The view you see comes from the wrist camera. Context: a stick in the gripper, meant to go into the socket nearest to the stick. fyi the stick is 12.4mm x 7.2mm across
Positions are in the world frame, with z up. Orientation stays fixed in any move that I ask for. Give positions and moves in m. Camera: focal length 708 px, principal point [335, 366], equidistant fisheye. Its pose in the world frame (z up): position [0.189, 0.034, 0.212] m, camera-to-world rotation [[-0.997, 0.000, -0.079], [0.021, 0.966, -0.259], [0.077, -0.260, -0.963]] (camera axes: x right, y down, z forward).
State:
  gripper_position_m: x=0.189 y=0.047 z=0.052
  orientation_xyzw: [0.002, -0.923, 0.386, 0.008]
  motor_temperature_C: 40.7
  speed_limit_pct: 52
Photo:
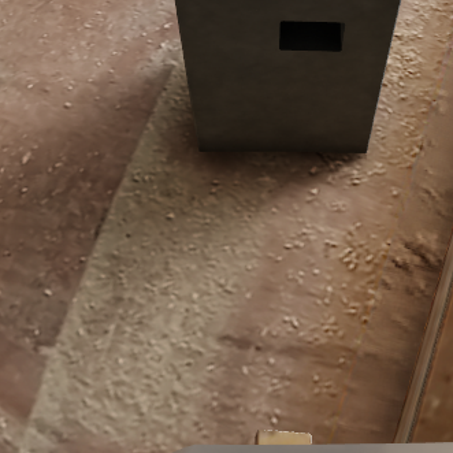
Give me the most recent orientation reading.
[0.002, -0.923, 0.386, 0.008]
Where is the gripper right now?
x=0.189 y=0.047 z=0.052
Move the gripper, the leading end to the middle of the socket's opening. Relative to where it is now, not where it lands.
x=-0.007 y=-0.106 z=0.011
